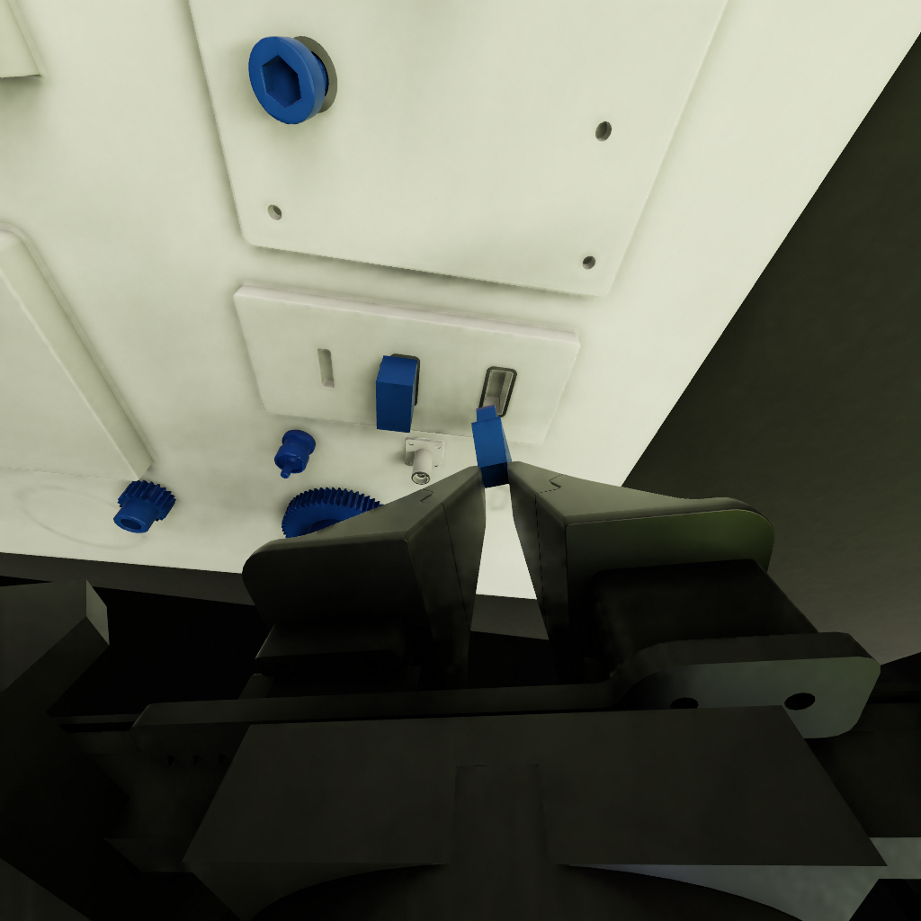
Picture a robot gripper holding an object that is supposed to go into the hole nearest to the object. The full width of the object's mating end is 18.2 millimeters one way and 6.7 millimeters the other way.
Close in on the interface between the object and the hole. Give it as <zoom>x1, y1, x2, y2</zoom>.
<zoom>400, 340, 590, 530</zoom>
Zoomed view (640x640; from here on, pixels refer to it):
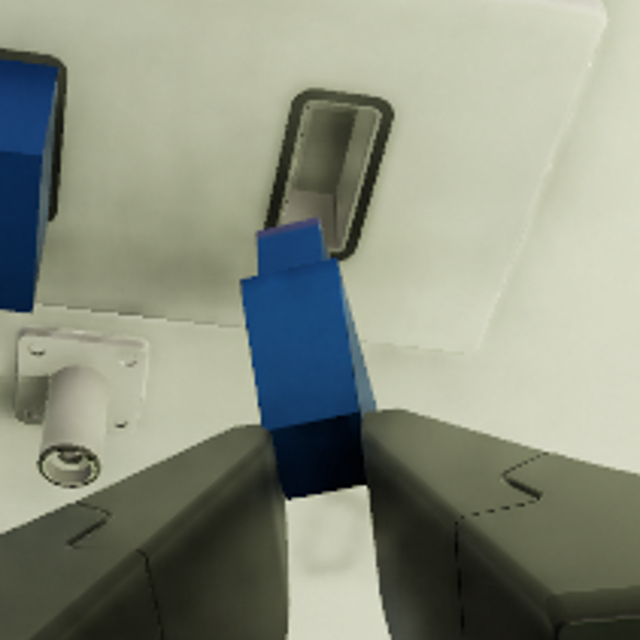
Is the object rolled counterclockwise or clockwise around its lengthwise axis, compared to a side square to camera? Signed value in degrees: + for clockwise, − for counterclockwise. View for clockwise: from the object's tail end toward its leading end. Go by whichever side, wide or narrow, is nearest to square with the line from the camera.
-9
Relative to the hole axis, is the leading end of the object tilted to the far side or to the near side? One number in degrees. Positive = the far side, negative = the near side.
+4
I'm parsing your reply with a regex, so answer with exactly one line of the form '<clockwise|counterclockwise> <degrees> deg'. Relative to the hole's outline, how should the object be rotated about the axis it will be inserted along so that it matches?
clockwise 24 deg
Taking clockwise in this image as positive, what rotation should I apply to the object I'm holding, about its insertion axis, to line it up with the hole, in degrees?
+24°
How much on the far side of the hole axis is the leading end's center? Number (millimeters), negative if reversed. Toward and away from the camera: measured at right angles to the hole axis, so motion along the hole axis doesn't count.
+4.0
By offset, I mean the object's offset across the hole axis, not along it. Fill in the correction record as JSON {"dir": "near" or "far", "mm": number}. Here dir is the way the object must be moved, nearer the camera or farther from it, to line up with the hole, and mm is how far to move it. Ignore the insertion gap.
{"dir": "near", "mm": 4.0}
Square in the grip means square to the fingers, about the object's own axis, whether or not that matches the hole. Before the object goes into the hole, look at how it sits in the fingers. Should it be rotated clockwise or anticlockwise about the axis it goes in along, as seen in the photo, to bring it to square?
It should be rotated clockwise.
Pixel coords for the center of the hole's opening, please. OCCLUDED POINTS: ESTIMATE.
[325, 180]
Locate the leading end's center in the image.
[306, 291]
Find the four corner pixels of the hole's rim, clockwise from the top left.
[309, 103], [377, 112], [340, 250], [277, 242]
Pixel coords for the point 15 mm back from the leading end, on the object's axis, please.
[315, 382]
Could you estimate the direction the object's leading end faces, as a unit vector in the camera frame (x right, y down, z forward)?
[0.00, -0.67, 0.74]
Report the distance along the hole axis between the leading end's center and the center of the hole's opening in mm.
14.3 mm
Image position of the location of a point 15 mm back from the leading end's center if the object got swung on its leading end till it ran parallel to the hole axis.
[310, 389]
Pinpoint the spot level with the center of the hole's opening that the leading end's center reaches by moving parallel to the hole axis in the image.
[303, 209]
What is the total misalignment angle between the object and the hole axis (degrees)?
4
